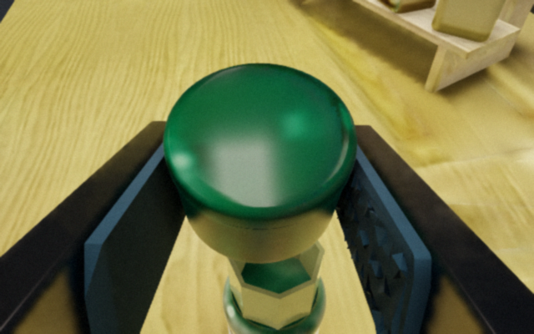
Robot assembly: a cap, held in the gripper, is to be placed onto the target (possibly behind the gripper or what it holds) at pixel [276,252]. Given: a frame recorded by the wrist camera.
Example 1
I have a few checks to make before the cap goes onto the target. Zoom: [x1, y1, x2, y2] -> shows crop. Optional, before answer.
[90, 14, 410, 334]
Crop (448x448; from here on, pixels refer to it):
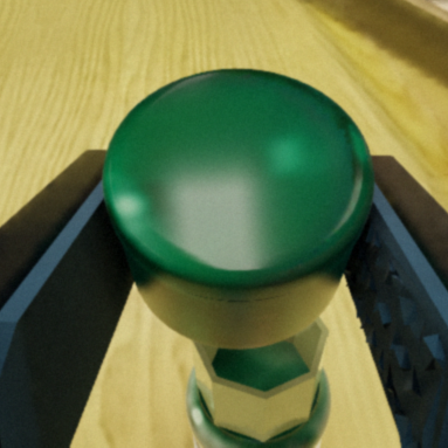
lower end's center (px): (237, 247)
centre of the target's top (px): (260, 333)
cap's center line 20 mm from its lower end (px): (239, 172)
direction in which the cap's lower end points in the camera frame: [-0.02, 0.54, 0.84]
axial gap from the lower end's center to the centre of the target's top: 32.9 mm
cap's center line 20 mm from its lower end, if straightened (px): (236, 150)
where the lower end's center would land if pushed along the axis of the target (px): (239, 353)
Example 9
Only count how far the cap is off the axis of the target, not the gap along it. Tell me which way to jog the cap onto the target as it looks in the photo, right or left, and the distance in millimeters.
Right, 4.3 millimeters
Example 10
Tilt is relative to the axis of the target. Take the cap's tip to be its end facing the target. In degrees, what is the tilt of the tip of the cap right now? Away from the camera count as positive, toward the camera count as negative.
+12°
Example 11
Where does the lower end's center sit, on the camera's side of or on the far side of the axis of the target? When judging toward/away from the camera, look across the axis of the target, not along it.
camera's side
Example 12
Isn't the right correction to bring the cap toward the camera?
No
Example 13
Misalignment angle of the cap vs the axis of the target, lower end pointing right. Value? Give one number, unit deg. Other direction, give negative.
-1
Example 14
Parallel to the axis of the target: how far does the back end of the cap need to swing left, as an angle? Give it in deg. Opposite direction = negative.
1
